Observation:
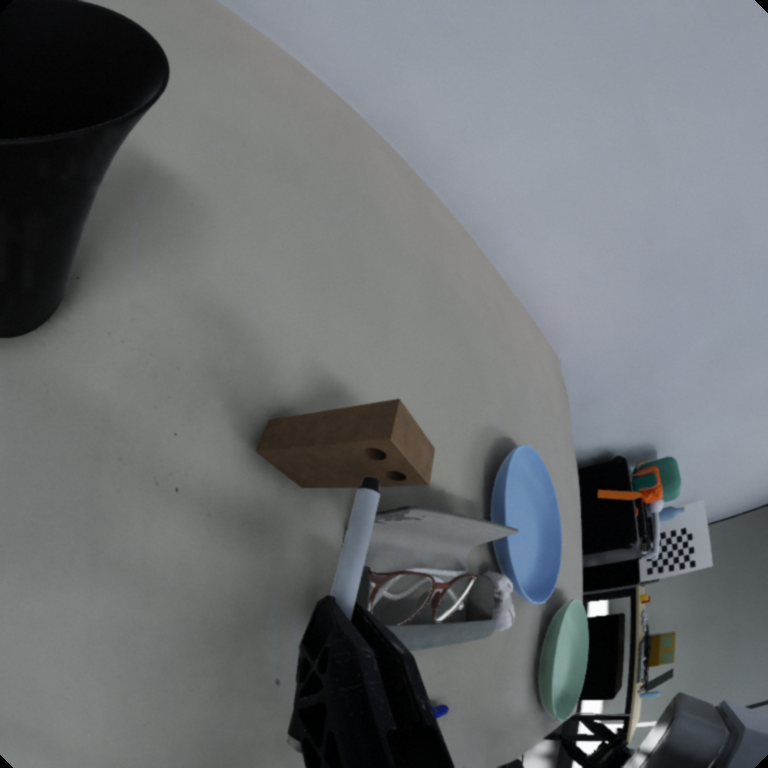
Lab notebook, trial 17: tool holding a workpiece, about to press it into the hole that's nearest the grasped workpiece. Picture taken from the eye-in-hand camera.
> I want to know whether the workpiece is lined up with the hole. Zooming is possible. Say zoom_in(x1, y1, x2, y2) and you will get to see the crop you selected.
zoom_in(300, 390, 480, 570)
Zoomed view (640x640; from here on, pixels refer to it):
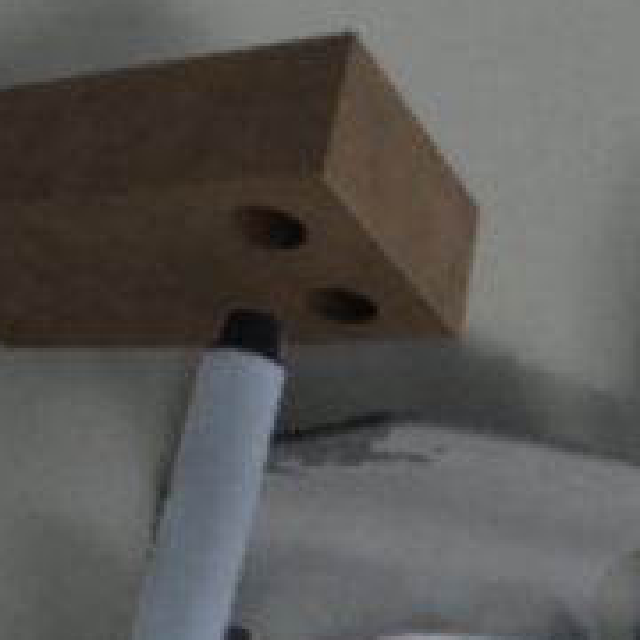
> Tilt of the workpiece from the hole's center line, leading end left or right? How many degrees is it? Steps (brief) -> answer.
Leading end at (255, 319)
30 mm back along its center line: (194, 569)
If it were straight, that would be at (194, 568)
The difference has a component of 0.7 px right
At about 9.56 px/mm, that's 0.7 / 9.56 = 0.1 mm
Its tail end leans asin(0.1 / 30) = 0° that way
So: 0°
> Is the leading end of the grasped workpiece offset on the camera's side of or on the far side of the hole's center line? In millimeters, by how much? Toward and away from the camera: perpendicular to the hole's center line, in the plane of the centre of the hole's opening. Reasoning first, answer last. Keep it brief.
Leading end at (255, 319), hole at (265, 228)
Gap along the axis ≈ 13.0 mm
Pushed straight in, it lands at (278, 223)
Its miss has a component of 7.8 px towards the camera
Scale that way ≈ 3.91 px/mm
Offset = 7.8 / 3.91 = 2.0 mm
So: camera's side, 2.0 mm
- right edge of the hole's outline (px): (306, 238)
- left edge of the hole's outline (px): (224, 217)
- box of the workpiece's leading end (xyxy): [223, 305, 286, 333]
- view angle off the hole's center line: 62°
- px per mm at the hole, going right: 8.3
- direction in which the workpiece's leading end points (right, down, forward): [0.20, -0.77, 0.61]
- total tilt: 1°
